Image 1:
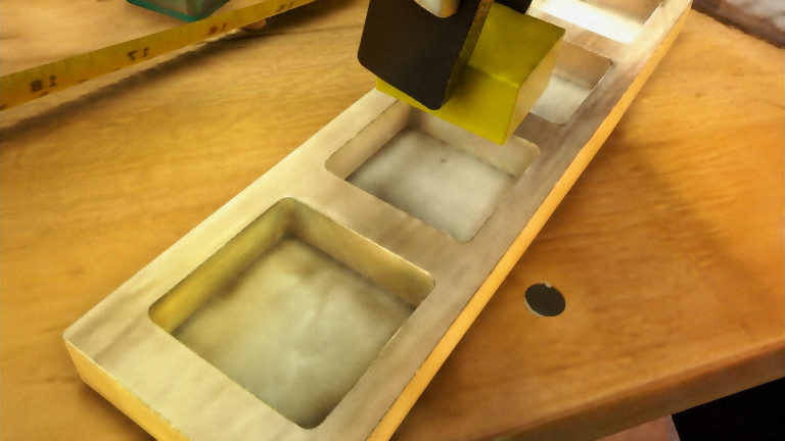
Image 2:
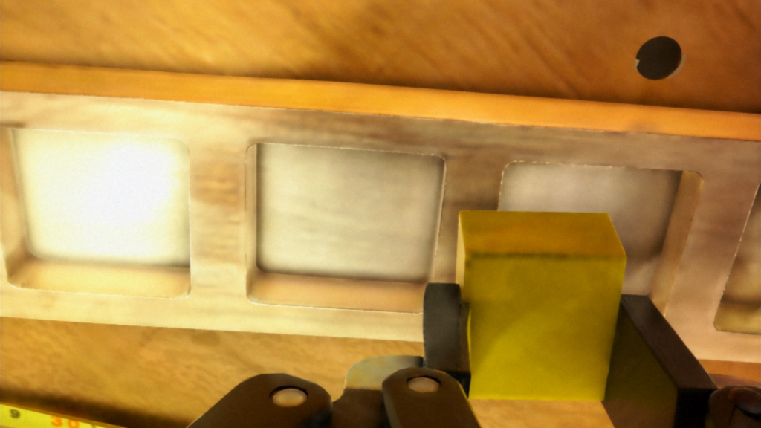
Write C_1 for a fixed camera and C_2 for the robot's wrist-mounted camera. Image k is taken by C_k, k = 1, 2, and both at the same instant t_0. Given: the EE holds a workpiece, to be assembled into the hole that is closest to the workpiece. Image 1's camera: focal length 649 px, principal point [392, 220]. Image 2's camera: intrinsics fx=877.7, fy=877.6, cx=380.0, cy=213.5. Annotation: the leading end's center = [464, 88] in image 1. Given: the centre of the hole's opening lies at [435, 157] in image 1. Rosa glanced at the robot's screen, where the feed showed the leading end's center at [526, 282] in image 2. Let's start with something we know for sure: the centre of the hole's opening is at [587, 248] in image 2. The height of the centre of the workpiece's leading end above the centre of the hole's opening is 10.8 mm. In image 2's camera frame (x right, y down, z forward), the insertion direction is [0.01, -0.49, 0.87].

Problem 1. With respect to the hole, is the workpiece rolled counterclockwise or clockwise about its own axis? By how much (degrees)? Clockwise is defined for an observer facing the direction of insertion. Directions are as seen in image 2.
Counterclockwise, 3°
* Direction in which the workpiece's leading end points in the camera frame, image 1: [-0.12, 0.67, 0.73]
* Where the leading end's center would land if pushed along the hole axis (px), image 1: [456, 125]
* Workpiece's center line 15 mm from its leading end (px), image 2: [537, 327]
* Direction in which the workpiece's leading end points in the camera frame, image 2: [0.01, -0.47, 0.88]
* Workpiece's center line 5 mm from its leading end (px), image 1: [468, 70]
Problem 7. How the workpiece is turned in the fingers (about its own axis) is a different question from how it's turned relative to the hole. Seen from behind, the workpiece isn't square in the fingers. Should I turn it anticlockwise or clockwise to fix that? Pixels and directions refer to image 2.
clockwise
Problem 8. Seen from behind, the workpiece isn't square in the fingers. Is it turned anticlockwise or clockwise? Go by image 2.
anticlockwise
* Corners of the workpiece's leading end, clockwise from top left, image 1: [374, 90], [431, 38], [548, 87], [503, 148]
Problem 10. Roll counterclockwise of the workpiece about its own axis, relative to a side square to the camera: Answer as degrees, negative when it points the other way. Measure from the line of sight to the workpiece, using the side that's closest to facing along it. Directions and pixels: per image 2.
-17
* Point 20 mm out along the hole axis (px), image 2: [608, 304]
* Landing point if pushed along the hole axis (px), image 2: [519, 253]
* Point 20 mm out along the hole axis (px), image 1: [449, 85]
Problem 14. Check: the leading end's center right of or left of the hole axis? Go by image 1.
Right
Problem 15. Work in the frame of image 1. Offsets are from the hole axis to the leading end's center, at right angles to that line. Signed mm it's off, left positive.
-3 mm
